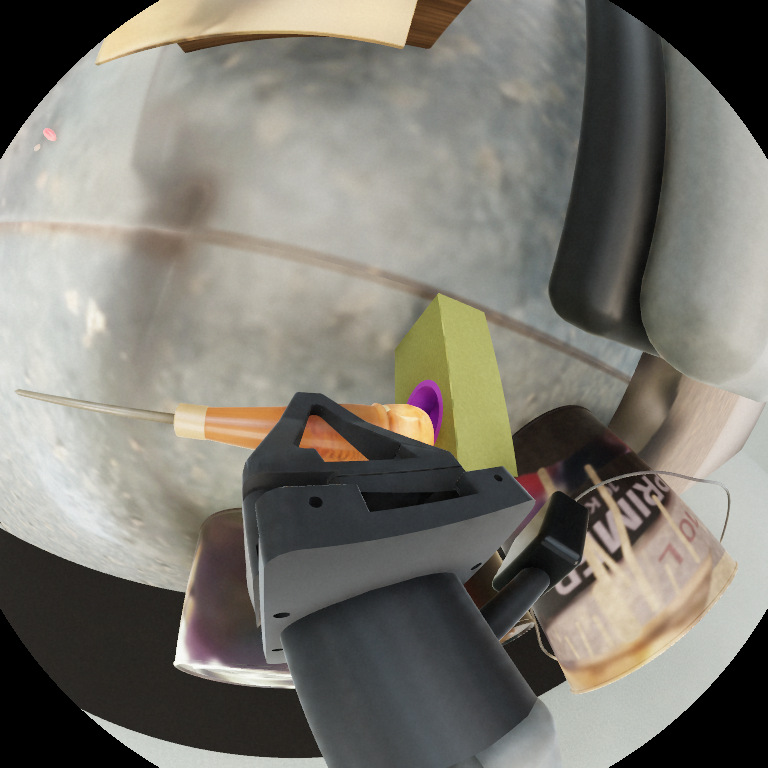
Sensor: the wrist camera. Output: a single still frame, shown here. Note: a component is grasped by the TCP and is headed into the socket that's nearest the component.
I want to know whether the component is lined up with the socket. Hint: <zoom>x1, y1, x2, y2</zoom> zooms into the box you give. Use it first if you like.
<zoom>70, 280, 480, 690</zoom>
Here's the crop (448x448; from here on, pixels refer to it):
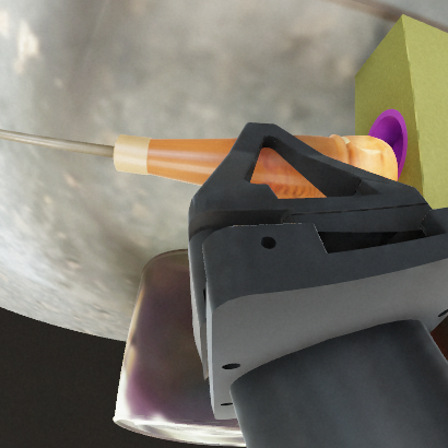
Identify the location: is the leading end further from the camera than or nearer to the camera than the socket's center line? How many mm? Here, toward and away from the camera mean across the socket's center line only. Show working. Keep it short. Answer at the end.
Leading end at (383, 173), socket at (382, 152)
Gap along the axis ≈ 1.3 mm
Pushed straight in, it lands at (385, 174)
Its miss has a component of 7.2 px nearer to the camera
Scale that way ≈ 0.91 px/mm
Offset = 7.2 / 0.91 = 7.9 mm
Answer: 7.9 mm nearer
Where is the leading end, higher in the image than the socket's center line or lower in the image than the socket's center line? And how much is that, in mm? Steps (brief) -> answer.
Leading end at (383, 173), socket at (382, 152)
Gap along the axis ≈ 1.3 mm
Pushed straight in, it lands at (385, 174)
Its miss has a component of 20.6 px toward the bottom of the picture
Scale that way ≈ 1.9 px/mm
Offset = 20.6 / 1.9 = 10.8 mm
Answer: 10.8 mm lower
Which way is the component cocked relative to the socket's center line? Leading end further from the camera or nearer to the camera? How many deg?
1° further
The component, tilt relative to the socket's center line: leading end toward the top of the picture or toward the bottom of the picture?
up
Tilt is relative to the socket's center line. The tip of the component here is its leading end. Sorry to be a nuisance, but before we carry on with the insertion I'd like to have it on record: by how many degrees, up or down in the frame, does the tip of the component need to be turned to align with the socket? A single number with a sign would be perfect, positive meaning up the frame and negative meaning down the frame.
-7°
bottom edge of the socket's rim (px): (375, 190)
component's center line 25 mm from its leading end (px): (338, 172)
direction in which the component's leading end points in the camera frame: [0.92, 0.11, 0.37]
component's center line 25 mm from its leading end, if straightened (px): (338, 166)
